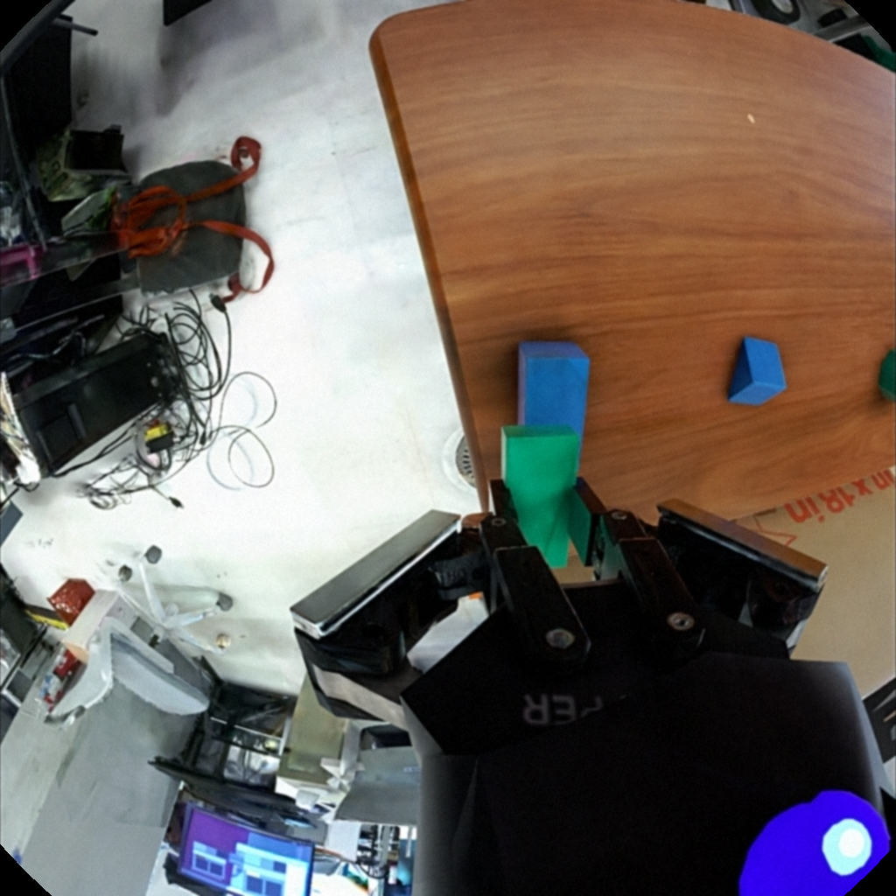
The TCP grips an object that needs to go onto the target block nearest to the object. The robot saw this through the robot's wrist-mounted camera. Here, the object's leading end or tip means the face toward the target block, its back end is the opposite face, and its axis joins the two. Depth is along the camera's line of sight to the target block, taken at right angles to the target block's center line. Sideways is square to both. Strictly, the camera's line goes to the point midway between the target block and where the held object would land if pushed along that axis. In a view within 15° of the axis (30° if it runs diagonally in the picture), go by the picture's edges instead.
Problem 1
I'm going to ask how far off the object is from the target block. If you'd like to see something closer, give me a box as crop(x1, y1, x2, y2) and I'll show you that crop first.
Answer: crop(310, 270, 680, 640)
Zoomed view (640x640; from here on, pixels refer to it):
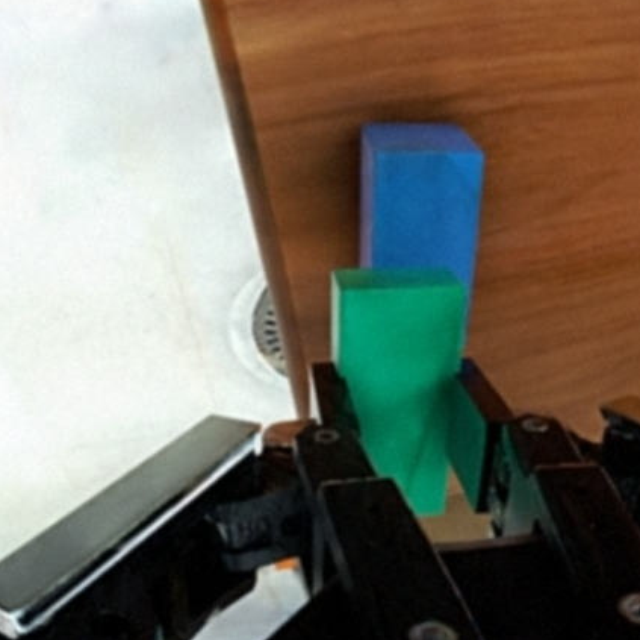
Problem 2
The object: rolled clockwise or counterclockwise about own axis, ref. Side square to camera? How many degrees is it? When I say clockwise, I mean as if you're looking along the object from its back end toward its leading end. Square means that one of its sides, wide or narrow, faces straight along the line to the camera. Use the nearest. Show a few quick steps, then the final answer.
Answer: Across its leading end, its midline runs from (330, 386) to (441, 382)
Square to the camera, that would run from (333, 405) to (438, 363)
So it's rolled about 22° clockwise
Answer: clockwise, 22°
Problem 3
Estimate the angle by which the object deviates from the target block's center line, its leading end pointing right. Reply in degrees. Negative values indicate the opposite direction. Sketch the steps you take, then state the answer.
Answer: Leading end at (386, 384)
10 mm back along its center line: (393, 403)
If it were straight, that would be at (391, 408)
The difference has a component of 3.7 px right
At about 4.24 px/mm, that's 3.7 / 4.24 = 0.9 mm
Its back end leans asin(0.9 / 10) = 5° that way, so its leading end points left
Answer: -5
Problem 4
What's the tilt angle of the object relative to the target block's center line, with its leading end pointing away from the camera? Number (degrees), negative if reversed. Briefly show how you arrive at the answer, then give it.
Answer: Leading end at (386, 384)
10 mm back along its center line: (393, 403)
If it were straight, that would be at (391, 408)
The difference has a component of 4.4 px toward the camera
At about 3.37 px/mm, that's 4.4 / 3.37 = 1.3 mm
Its back end leans asin(1.3 / 10) = 7° that way, so its leading end points away from the camera
Answer: +7
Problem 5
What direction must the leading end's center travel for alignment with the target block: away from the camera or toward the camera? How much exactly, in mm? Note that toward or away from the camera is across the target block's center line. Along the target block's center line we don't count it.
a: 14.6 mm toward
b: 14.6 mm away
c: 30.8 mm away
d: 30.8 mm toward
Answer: a
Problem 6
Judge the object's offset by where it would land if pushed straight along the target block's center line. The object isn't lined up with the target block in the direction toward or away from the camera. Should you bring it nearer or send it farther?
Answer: Nearer
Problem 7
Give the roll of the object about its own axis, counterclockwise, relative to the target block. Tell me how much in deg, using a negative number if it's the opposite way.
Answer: 0
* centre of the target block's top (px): (424, 257)
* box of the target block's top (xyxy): [366, 151, 485, 352]
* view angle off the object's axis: 28°
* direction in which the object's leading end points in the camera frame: [0.01, -0.34, 0.94]
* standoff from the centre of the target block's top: 30.0 mm
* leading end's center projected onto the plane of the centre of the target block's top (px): (372, 323)
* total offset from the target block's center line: 24.2 mm
